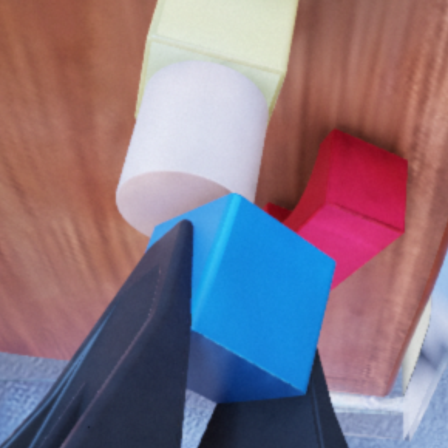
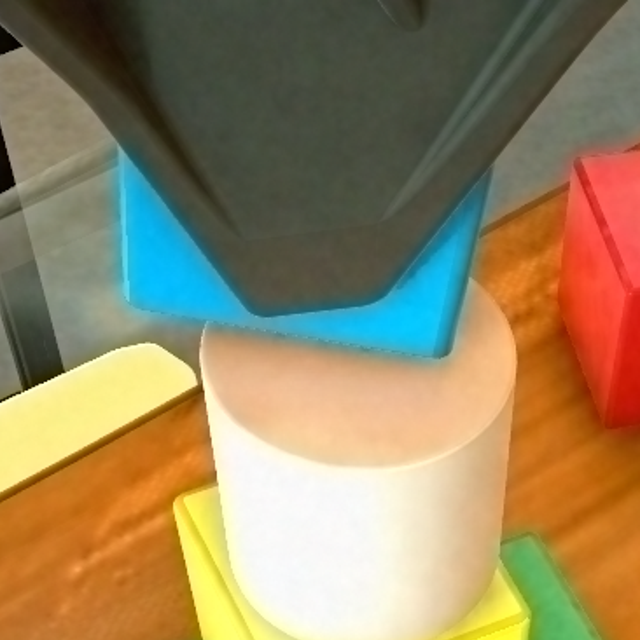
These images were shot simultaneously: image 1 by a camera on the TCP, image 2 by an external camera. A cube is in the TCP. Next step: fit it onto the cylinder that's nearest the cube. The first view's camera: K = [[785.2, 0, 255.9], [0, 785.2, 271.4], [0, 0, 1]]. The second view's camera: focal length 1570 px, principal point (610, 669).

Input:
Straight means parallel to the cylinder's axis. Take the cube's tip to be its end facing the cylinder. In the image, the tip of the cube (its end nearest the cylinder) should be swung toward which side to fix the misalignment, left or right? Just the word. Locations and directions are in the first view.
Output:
left
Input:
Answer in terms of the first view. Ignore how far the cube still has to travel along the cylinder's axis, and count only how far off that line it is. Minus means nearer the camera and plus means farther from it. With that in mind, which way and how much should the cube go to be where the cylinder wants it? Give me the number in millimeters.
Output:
-1.8 mm
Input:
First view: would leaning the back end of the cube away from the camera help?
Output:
no
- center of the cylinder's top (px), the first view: (182, 213)
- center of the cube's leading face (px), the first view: (244, 244)
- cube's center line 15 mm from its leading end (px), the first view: (224, 307)
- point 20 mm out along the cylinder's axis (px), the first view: (164, 296)
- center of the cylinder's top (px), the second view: (360, 348)
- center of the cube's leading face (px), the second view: (306, 217)
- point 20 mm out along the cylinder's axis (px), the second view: (355, 174)
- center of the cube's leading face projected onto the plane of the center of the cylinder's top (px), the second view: (307, 245)
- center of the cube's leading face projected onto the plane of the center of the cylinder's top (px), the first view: (246, 230)
